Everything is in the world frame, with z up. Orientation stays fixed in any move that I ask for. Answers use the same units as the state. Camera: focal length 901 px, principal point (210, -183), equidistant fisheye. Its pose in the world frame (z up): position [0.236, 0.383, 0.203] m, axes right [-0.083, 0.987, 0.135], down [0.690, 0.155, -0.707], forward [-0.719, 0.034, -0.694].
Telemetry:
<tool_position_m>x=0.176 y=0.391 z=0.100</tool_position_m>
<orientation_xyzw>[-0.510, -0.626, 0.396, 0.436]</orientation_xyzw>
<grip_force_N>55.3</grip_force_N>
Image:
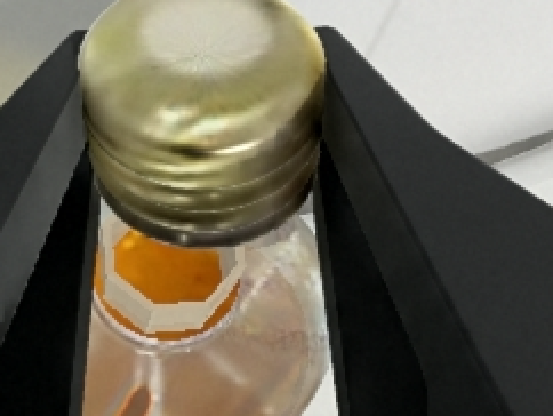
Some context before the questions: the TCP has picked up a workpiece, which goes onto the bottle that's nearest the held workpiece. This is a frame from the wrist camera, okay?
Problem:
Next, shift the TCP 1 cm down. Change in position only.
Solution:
x=0.000 y=0.000 z=-0.010
